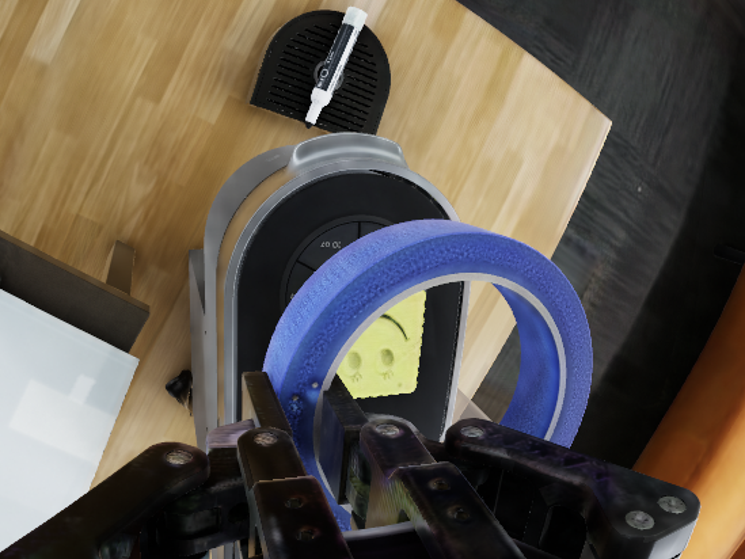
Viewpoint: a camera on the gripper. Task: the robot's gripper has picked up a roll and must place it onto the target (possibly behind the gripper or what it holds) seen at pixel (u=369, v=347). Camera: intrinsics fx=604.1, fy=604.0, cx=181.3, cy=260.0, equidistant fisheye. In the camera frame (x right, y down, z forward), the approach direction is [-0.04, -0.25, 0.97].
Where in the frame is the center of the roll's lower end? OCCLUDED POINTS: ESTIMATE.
(418, 381)
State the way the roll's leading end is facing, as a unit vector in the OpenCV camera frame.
[-0.02, -0.20, 0.98]
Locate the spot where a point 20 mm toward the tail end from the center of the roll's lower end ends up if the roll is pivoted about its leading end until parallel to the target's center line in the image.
(445, 410)
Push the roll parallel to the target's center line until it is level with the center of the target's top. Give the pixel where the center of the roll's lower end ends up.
(353, 311)
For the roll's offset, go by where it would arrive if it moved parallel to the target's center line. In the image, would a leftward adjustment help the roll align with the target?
No
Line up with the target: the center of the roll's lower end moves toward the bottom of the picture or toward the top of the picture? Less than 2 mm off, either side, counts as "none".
down
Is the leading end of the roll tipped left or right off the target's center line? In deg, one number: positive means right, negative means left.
+1
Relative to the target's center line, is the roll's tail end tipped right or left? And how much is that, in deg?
left, 1°
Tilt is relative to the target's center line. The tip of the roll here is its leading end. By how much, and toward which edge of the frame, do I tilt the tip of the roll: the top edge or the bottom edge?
3° toward the top edge
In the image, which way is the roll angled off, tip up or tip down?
Tip down
